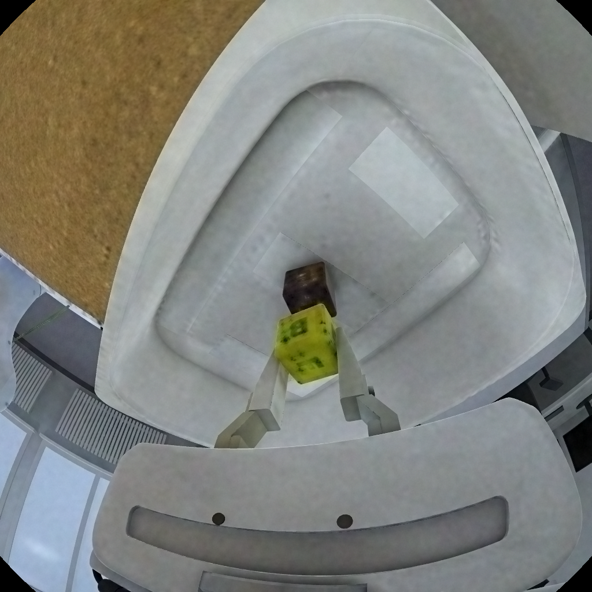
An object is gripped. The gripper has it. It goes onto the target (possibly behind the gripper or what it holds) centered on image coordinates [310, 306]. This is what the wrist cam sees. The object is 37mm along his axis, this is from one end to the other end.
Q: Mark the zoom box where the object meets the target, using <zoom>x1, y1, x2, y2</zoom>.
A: <zoom>220, 250, 370, 400</zoom>
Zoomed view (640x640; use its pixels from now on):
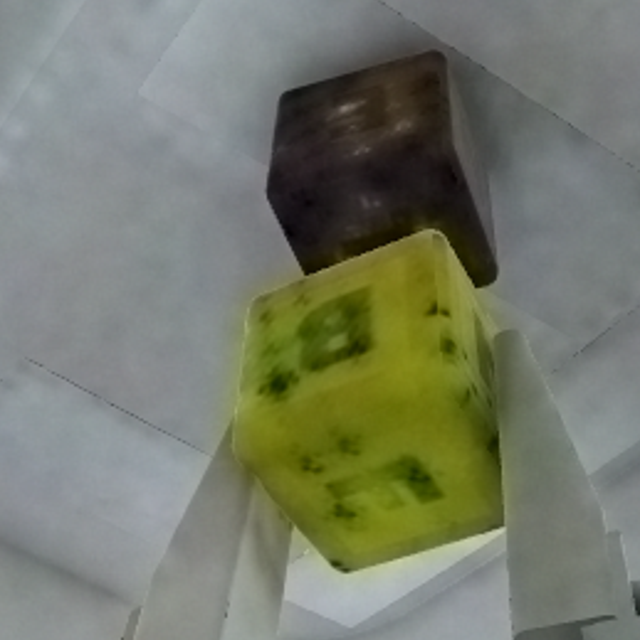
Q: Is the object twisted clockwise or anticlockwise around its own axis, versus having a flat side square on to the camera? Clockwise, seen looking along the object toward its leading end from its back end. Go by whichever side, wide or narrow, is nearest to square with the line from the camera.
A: Anticlockwise
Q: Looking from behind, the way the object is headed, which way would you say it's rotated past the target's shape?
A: Counterclockwise.
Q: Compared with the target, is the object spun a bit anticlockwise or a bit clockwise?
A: anticlockwise
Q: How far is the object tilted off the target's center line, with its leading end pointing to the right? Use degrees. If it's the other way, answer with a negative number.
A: -1
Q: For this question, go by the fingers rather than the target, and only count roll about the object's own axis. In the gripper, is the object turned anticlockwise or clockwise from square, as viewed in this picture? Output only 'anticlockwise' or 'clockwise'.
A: anticlockwise
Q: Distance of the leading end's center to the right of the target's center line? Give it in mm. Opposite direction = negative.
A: 0.2
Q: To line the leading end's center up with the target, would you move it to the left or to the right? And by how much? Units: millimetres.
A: 0.2 mm left
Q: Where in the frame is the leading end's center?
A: [386, 329]
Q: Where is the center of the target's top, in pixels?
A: [385, 243]
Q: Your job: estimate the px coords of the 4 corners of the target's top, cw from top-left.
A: [264, 196], [448, 147], [498, 287], [329, 327]
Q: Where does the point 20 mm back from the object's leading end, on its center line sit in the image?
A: [388, 412]
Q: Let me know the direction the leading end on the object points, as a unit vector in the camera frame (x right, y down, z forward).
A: [0.03, -0.59, 0.81]
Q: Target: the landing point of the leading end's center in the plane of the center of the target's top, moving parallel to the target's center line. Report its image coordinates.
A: [386, 244]
